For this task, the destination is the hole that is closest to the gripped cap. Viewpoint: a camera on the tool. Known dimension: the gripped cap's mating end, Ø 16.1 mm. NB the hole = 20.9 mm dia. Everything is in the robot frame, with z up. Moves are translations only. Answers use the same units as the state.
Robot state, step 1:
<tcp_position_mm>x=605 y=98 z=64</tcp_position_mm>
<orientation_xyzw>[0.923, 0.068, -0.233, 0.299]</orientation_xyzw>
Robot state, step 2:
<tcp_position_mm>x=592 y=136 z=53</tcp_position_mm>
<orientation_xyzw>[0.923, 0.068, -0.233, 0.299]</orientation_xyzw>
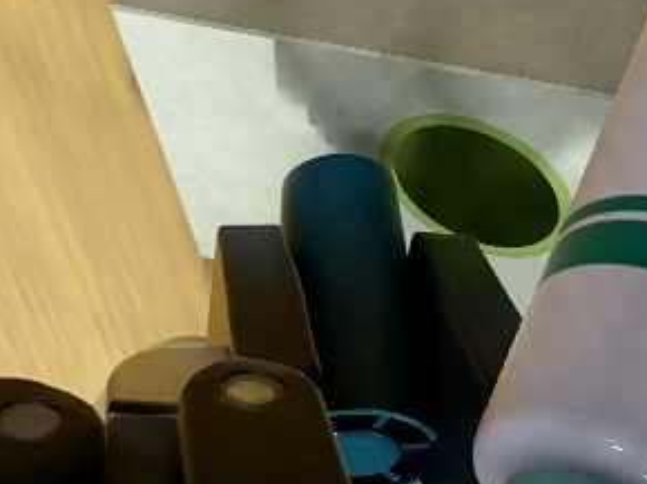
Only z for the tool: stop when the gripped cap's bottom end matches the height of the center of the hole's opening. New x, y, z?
x=592 y=136 z=45
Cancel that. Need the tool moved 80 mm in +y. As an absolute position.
x=592 y=216 z=53
